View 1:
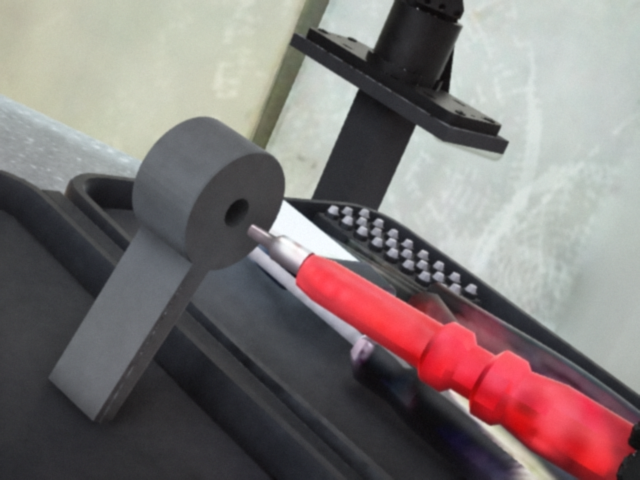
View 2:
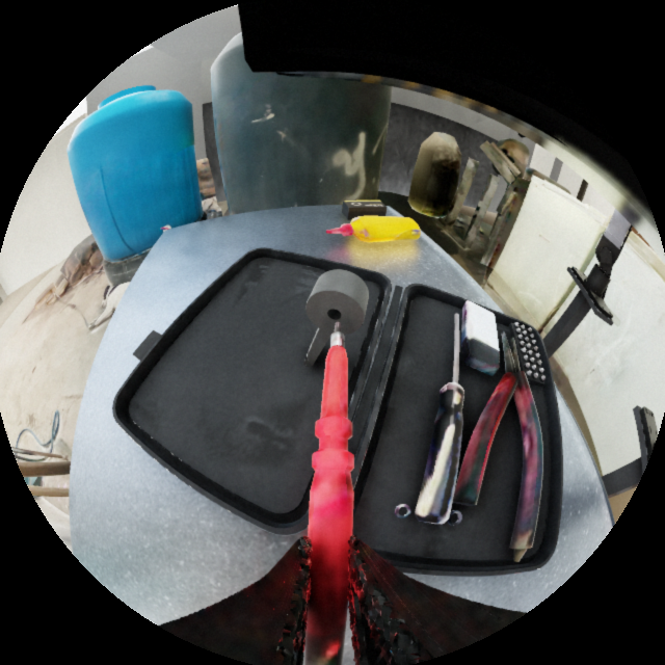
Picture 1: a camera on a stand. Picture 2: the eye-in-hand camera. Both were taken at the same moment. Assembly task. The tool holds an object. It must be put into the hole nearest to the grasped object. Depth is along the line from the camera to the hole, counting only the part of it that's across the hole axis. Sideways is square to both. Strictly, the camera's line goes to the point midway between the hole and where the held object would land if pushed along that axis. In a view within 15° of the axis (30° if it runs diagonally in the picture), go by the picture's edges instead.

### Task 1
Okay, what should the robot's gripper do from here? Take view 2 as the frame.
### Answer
Tilt the object's tail end 11 degrees left, pivoting on its leading end. Shift the object 3 mm left and 2 mm towards the camera. Then slide it straight in.
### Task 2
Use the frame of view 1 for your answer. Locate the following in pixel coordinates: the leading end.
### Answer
(250, 229)
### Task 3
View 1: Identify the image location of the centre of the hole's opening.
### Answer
(236, 212)
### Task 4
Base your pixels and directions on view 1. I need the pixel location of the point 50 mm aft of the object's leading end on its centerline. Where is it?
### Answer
(427, 336)
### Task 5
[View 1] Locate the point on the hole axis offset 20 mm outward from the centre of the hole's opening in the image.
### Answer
(295, 254)
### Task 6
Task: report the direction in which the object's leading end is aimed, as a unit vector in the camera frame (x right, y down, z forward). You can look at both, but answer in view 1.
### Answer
[-0.80, -0.48, 0.36]
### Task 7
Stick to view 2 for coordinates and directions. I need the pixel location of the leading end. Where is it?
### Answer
(338, 323)
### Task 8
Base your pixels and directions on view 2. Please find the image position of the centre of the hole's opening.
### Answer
(334, 314)
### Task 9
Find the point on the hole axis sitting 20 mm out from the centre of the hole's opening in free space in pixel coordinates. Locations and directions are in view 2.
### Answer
(324, 342)
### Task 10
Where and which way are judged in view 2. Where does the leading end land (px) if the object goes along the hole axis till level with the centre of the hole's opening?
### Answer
(339, 319)
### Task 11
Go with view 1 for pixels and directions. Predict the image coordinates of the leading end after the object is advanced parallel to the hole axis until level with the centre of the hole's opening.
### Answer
(241, 222)
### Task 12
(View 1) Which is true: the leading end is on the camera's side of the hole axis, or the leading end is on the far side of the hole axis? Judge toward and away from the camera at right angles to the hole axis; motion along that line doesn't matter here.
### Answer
far side
